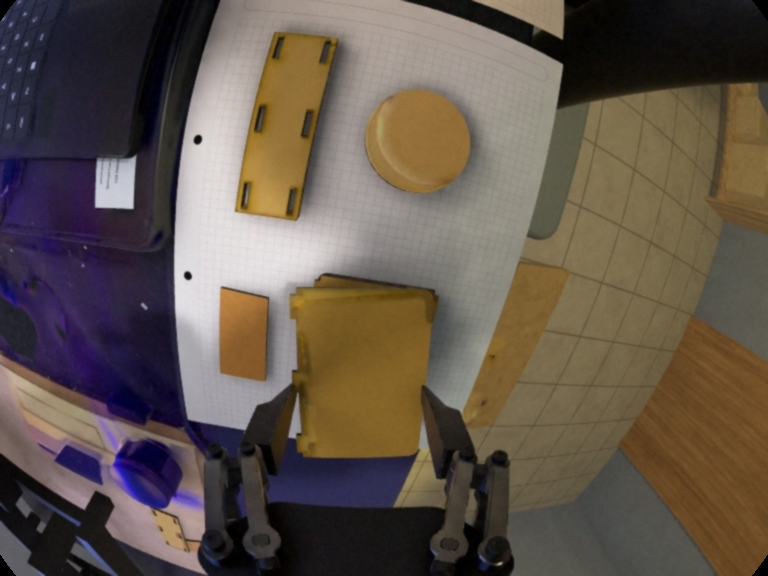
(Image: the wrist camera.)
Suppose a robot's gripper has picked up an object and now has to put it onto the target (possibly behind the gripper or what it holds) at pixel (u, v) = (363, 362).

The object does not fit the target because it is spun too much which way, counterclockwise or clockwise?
counterclockwise

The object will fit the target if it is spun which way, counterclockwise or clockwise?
clockwise

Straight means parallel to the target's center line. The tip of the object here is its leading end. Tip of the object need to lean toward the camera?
Yes

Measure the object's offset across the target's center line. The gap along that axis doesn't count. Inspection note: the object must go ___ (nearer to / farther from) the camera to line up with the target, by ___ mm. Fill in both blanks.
Farther from, 3.3 mm

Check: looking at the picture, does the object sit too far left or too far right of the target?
Too far left
